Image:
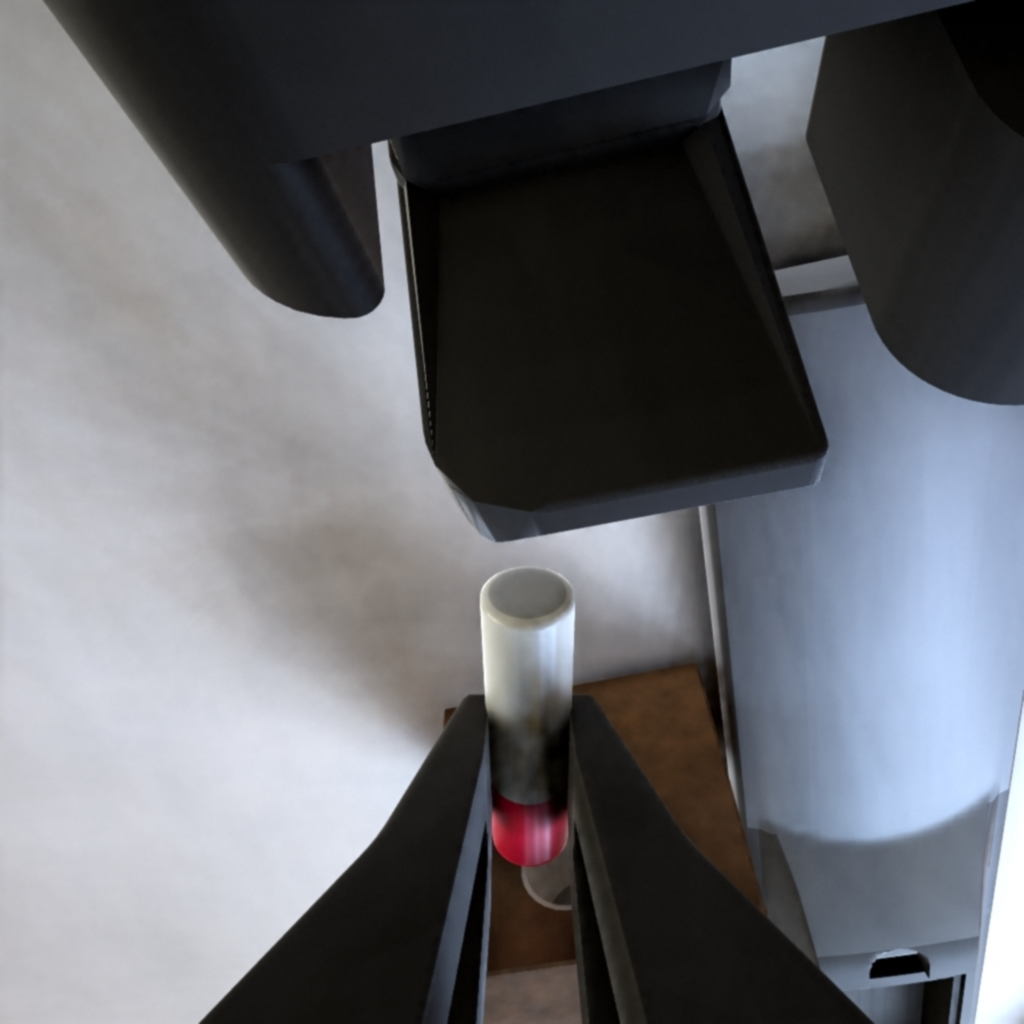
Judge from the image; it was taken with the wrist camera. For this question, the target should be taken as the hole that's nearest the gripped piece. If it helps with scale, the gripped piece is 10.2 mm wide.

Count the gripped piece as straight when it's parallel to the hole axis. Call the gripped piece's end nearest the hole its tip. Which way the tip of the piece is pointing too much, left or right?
It points too much to the left.
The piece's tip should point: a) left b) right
b
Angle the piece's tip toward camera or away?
toward
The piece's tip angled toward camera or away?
away
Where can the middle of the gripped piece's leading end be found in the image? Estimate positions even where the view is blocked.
(530, 839)
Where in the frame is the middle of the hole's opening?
(569, 863)
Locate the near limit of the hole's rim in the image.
(584, 901)
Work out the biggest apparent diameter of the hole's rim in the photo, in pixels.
90
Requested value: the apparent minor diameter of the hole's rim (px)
77
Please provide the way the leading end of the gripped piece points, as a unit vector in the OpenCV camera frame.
[0.02, 0.82, 0.56]
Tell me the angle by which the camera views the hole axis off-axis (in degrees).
37
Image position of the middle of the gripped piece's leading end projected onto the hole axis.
(559, 834)
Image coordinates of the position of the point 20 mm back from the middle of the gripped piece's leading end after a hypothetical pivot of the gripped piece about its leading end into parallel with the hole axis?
(492, 738)
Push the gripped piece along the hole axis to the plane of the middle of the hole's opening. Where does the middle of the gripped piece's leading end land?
(540, 868)
